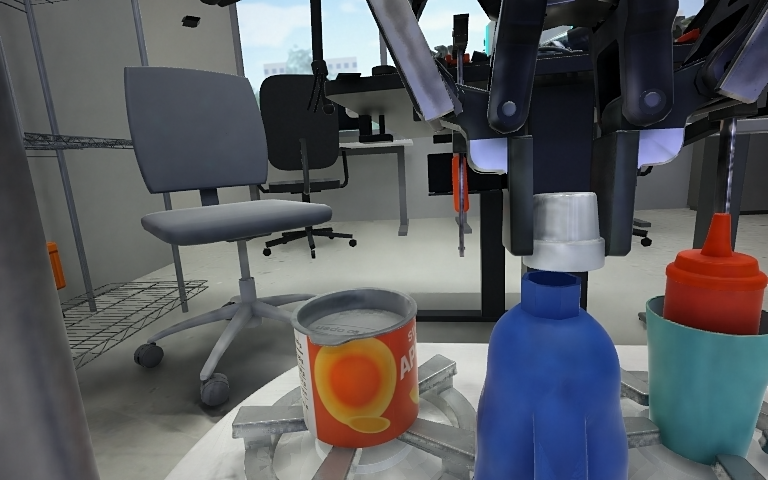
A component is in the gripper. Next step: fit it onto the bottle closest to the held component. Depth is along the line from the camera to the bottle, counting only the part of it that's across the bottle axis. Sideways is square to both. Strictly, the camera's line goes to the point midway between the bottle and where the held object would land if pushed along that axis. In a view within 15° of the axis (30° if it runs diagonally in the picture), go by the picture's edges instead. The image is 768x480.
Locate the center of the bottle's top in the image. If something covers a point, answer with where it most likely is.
(550, 278)
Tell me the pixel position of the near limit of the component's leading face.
(562, 272)
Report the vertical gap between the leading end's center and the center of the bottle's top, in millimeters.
5.6
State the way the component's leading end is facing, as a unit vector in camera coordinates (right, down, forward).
[0.05, 0.99, 0.15]
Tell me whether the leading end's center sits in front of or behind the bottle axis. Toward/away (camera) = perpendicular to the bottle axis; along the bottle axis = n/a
in front
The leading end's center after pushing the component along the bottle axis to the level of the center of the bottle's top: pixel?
(561, 280)
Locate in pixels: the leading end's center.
(562, 264)
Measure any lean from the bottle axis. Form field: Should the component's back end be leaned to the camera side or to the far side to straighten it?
The back end should be leaned 3° to the camera side.
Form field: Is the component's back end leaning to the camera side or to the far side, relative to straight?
The back end leans 3° to the far side.
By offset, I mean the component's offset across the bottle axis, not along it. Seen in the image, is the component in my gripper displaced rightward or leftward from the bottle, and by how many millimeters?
Rightward, 3.3 mm
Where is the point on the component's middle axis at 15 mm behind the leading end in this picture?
(563, 219)
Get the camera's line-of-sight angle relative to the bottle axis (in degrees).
73
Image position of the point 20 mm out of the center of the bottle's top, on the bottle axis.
(552, 220)
